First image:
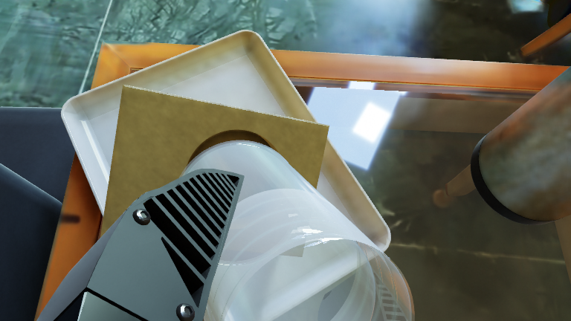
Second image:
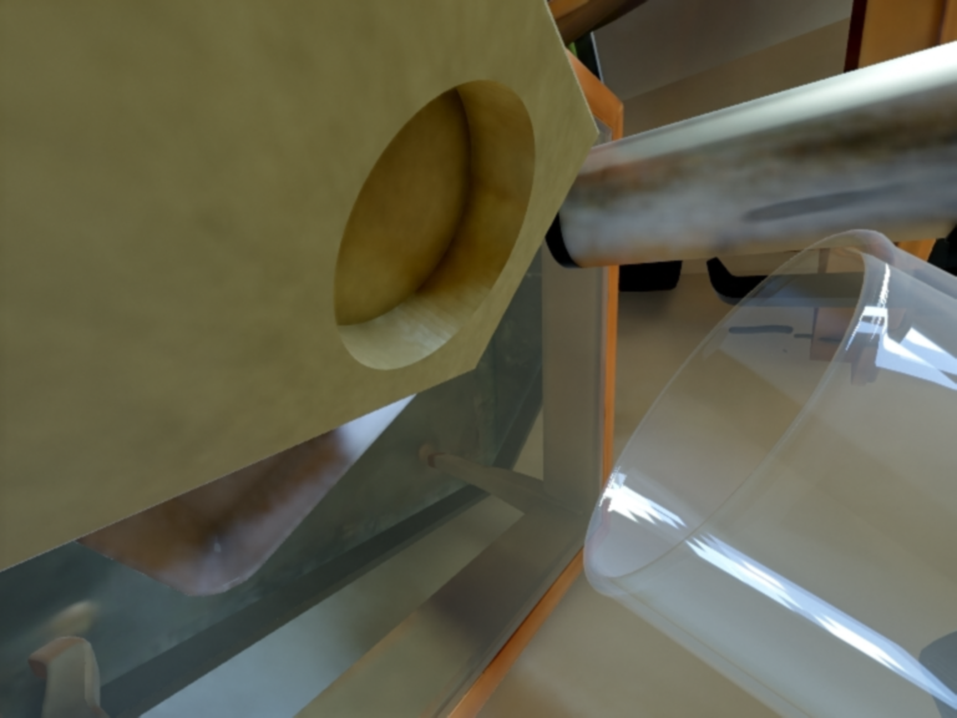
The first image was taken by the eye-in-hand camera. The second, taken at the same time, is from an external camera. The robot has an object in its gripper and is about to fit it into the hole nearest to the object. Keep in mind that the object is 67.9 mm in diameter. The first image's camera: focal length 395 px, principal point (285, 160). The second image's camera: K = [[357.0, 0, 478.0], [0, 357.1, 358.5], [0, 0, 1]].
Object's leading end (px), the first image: (239, 203)
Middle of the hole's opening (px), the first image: (236, 180)
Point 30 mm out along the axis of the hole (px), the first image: (243, 190)
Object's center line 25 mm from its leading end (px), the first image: (247, 217)
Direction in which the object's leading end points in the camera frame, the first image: [-0.27, -0.15, 0.95]
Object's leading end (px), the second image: (686, 410)
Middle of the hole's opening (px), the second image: (453, 252)
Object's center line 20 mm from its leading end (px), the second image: (803, 481)
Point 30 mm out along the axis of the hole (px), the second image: (557, 315)
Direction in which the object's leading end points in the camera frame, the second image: [-0.79, -0.54, 0.28]
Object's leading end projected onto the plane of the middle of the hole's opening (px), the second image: (436, 254)
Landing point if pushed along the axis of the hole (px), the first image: (226, 180)

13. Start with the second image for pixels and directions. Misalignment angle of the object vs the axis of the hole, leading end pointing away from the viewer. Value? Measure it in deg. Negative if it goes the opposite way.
-0.9

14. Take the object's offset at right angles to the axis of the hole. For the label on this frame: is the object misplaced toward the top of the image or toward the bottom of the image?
Bottom

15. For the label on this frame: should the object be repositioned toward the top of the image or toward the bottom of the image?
Top

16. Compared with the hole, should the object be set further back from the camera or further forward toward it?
Further back
